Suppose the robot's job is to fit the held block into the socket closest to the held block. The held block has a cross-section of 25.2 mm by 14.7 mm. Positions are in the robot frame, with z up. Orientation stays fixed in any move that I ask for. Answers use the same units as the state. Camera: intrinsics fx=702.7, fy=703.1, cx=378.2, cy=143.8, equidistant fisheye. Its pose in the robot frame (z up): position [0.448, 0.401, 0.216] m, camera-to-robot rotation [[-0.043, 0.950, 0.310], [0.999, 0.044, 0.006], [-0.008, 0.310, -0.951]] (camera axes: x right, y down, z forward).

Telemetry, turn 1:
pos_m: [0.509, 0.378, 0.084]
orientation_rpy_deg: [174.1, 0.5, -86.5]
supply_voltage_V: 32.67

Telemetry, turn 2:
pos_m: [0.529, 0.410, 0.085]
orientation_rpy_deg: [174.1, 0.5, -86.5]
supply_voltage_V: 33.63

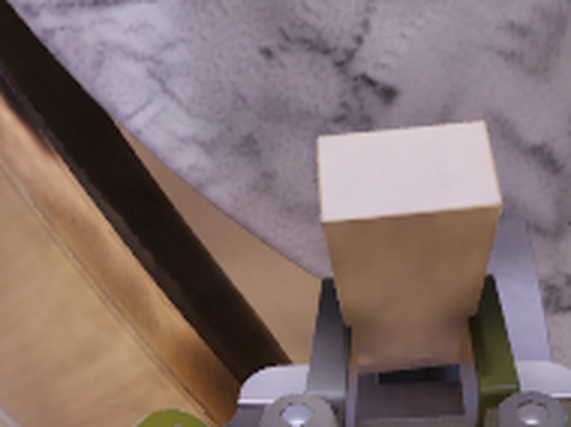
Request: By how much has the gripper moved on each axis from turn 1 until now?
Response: [0.020, 0.032, 0.001]

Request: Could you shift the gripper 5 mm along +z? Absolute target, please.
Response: [0.529, 0.410, 0.090]
